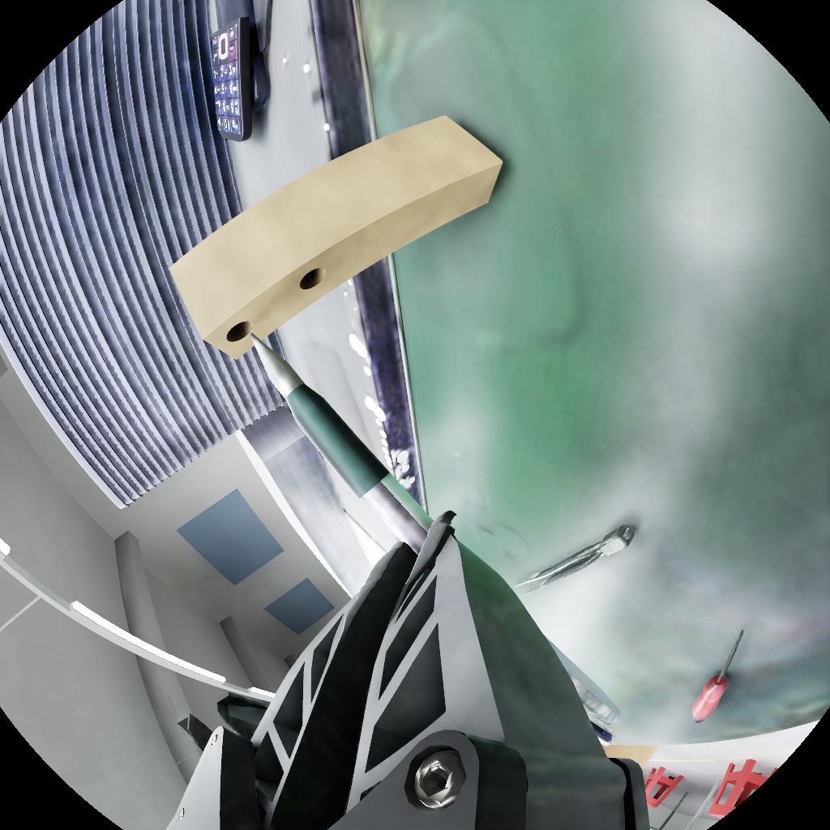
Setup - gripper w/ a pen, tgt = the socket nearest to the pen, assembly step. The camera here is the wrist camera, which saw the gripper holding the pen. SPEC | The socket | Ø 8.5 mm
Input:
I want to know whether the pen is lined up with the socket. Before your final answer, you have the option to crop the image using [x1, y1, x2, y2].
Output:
[200, 290, 320, 410]
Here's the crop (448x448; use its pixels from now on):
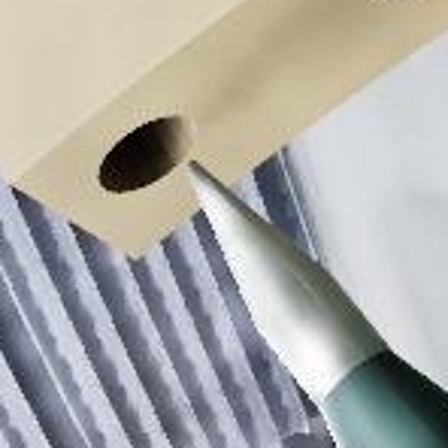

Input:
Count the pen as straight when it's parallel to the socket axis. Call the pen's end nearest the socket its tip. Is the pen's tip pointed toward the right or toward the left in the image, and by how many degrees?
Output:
Toward the left, 5°

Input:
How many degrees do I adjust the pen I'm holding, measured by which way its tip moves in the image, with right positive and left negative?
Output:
5°

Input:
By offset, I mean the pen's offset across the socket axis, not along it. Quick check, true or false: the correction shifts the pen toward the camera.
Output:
True

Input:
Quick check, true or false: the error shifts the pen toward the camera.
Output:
False

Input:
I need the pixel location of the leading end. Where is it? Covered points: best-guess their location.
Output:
(190, 164)

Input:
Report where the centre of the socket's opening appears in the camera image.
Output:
(147, 155)

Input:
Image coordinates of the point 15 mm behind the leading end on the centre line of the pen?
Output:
(298, 306)

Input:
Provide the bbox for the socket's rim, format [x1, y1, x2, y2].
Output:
[98, 116, 195, 193]

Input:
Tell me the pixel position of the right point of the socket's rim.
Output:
(194, 124)

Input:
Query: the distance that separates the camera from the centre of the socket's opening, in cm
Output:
10.3 cm

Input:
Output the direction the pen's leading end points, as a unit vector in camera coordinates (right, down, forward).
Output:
[-0.66, -0.75, 0.04]

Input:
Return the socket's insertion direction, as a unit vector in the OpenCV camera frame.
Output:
[-0.59, -0.80, 0.05]

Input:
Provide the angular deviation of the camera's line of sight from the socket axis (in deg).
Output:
59

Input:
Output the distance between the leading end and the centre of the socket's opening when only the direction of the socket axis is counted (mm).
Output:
2

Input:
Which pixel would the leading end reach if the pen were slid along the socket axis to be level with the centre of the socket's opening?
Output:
(179, 146)
